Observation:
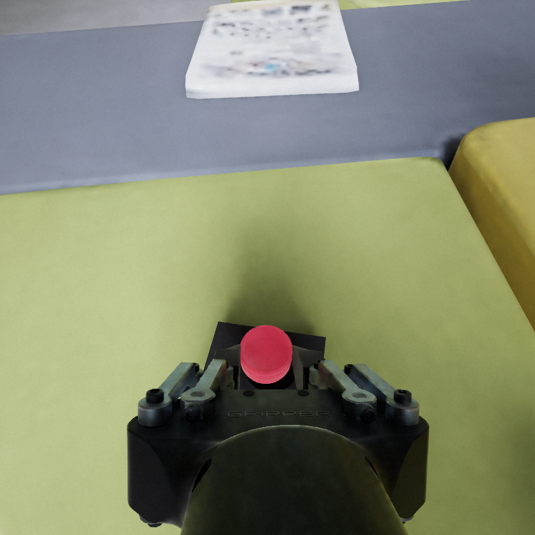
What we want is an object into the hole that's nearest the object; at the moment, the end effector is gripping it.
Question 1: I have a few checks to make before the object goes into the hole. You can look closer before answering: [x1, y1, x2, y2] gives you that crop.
[190, 310, 320, 440]
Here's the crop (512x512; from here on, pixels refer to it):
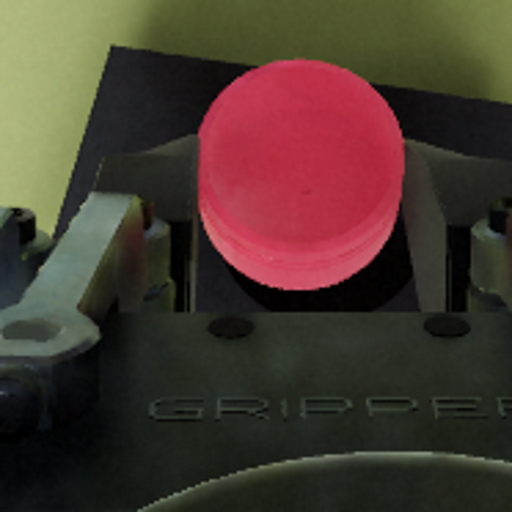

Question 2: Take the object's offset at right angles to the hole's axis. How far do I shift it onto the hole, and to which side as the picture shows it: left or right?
3.6 mm to the right

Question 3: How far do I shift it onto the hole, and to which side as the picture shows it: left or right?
3.6 mm to the right

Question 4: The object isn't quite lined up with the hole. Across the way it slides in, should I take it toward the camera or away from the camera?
toward

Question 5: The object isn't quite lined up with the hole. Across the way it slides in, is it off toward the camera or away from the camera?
away

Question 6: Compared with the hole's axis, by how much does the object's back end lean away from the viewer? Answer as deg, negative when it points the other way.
-1

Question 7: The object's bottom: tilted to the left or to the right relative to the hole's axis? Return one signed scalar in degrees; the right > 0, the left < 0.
-4
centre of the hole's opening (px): [322, 216]
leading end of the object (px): [298, 198]
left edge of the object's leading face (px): [202, 206]
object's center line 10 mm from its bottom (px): [299, 172]
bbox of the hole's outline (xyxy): [216, 119, 430, 323]
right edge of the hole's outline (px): [429, 204]
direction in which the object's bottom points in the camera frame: [-0.02, 0.60, 0.80]
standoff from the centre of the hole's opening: 6.6 mm
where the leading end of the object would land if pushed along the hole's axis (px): [300, 214]
